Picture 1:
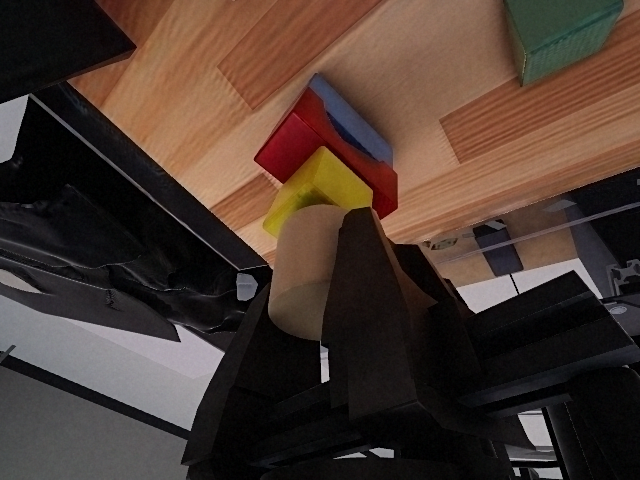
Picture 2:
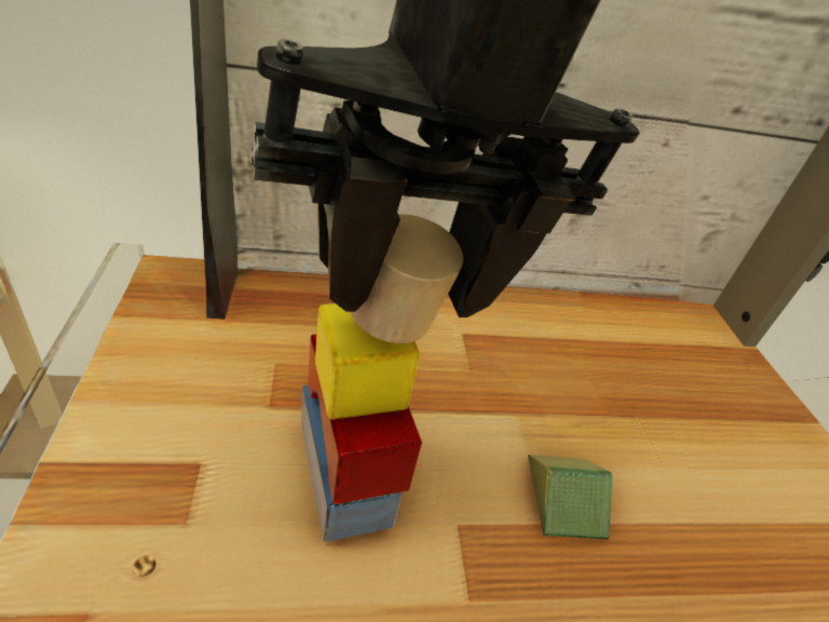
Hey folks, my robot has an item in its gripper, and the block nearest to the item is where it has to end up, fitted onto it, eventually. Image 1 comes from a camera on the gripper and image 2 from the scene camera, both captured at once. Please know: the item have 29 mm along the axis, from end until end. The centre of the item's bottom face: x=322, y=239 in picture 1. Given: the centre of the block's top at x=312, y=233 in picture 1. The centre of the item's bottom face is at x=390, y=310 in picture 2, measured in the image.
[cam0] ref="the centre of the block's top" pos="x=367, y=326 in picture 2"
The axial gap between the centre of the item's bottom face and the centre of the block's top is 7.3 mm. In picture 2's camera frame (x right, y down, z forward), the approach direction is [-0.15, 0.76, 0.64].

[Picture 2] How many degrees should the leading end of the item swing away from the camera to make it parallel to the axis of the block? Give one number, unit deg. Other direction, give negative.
-5

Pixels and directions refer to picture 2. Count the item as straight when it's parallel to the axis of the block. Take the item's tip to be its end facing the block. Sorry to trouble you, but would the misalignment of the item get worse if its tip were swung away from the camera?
Yes

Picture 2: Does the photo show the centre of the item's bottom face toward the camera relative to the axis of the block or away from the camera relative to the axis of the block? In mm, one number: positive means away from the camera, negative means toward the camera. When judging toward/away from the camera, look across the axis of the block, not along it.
2
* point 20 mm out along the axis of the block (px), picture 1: x=299, y=275
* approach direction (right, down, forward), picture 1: [0.18, -0.69, 0.71]
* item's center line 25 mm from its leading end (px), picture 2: x=413, y=254
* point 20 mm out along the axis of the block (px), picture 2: x=374, y=279
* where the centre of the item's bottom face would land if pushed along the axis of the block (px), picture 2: x=387, y=326
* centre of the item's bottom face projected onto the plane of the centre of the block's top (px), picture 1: x=326, y=224

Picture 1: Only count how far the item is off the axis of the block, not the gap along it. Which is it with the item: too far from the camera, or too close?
Too close to the camera, 6 mm.

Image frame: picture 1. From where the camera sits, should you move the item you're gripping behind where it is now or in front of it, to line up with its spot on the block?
Behind
